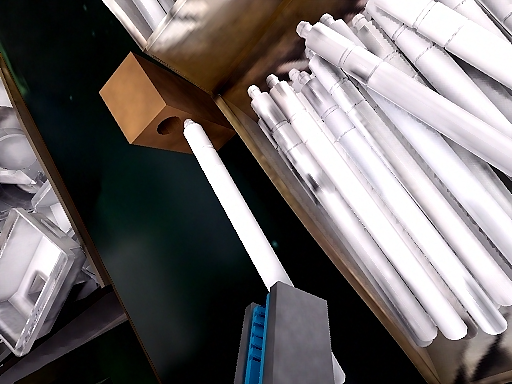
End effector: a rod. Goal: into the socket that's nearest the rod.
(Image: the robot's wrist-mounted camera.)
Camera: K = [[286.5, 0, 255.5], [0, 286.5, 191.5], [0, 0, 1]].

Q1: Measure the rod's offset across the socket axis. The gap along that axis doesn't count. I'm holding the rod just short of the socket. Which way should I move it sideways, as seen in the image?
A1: Left.
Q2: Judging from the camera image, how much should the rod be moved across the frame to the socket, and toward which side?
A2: 10.6 mm toward the left
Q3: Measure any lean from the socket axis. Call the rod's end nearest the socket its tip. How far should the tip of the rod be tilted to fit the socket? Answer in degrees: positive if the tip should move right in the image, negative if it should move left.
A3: -3.9°
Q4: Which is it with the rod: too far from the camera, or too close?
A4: Too far from the camera, 4.9 mm.
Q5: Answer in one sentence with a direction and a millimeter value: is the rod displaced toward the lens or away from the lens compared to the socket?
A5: It is displaced 4.9 mm away from the lens.
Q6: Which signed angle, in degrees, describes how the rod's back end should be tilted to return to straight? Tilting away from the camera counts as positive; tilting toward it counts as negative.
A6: +16.0°
